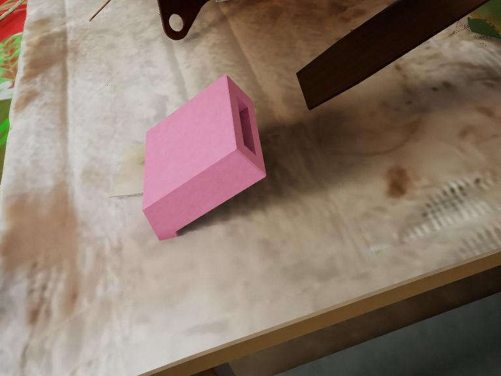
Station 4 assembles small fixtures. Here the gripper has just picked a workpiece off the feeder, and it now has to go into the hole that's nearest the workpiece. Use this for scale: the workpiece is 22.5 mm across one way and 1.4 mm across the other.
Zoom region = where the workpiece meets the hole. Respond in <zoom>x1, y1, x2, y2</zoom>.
<zoom>190, 0, 470, 280</zoom>
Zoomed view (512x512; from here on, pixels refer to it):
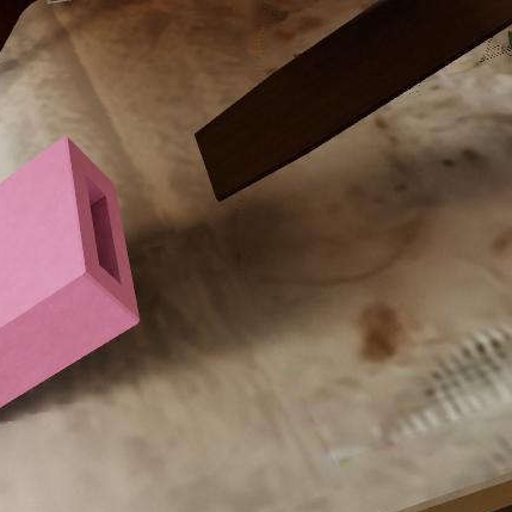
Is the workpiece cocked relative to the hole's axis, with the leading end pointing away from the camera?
Yes
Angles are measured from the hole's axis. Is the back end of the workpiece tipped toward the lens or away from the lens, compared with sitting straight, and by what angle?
Toward the lens, 3°
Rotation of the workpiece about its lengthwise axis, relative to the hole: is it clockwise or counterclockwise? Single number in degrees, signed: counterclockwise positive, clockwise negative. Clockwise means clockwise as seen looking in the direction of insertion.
10
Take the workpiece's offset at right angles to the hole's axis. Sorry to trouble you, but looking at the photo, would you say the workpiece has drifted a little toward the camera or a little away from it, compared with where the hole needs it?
away
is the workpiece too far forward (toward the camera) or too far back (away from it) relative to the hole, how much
too far back, 20.0 mm
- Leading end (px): (206, 167)
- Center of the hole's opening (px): (102, 227)
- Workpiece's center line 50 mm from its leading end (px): (428, 20)
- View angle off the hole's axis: 71 degrees
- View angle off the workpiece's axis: 76 degrees
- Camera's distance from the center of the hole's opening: 18.4 cm
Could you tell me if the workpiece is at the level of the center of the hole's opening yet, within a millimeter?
No
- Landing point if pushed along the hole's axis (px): (131, 217)
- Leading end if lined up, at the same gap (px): (184, 172)
